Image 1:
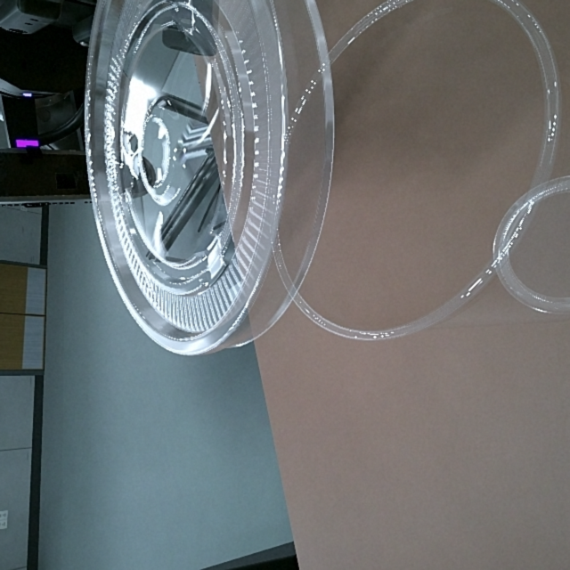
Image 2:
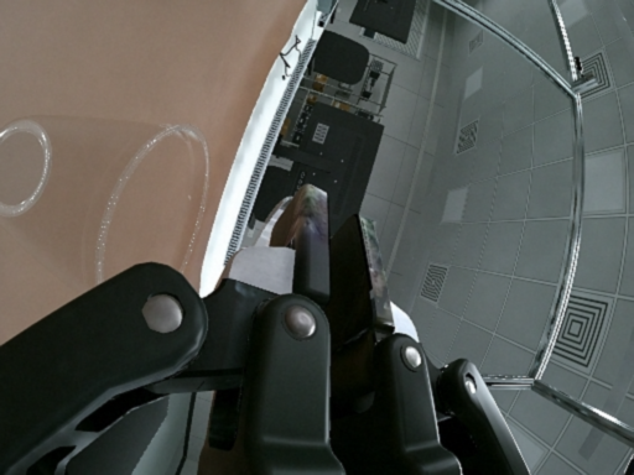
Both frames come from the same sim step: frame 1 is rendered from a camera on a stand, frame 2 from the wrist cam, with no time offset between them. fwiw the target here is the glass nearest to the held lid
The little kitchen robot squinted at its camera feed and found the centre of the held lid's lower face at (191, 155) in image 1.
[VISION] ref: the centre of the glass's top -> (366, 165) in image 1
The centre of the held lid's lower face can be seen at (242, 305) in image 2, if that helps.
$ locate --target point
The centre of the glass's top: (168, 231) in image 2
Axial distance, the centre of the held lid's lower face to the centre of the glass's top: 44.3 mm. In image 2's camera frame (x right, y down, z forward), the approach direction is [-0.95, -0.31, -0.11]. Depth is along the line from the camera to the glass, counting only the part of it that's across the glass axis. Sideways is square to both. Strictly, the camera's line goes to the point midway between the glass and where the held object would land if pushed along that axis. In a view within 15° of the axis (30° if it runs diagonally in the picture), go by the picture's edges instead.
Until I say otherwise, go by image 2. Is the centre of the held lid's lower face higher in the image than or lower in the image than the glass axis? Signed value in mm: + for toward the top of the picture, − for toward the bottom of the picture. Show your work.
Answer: Leading end at (242, 305), glass at (168, 231)
Gap along the axis ≈ 44.3 mm
Pushed straight on, it lands at (152, 271)
Its miss has a component of 43.7 px toward the bottom of the picture
Scale that way ≈ 2.18 px/mm
Offset = 43.7 / 2.18 = 20.0 mm
So: -20.0
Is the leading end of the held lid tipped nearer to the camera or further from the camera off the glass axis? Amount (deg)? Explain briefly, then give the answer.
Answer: If it were straight, the held lid would be seen about 86° from end-on
It's seen about 100° from end-on
Its rear end leans 100 - 86 = 14° further from the camera, so its leading end points nearer to the camera
So: 14 degrees nearer
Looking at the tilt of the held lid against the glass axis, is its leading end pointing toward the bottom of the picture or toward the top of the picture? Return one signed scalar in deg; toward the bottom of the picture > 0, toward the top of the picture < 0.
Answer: -2
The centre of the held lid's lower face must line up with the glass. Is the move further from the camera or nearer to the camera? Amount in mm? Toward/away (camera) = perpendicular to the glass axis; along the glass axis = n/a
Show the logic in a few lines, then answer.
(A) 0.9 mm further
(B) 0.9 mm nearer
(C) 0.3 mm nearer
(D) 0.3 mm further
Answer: Image 2: leading end at (242, 305), glass at (168, 231)
Image 1: leading end at (191, 155), glass at (366, 165)
Let g be the gap along the axis, d the offset away from image 2's camera, and s the offset downward in image 2
s ≈ 20.0 mm
In image 2 it looks 39.3 mm out along the axis: 0.91 g + 0.4 d - 0.03 s = 39.3
In image 1 it looks 42.4 mm out along the axis: 0.74 g - 0.5 d + 0.46 s = 42.4
Solving: g = 44.2 mm, d = -0.9 mm
So: A
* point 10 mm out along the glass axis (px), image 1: (341, 155)
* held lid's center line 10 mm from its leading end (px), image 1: (154, 152)
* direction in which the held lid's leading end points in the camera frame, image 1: [0.76, -0.13, 0.63]
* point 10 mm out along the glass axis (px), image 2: (186, 237)
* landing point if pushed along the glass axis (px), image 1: (319, 196)
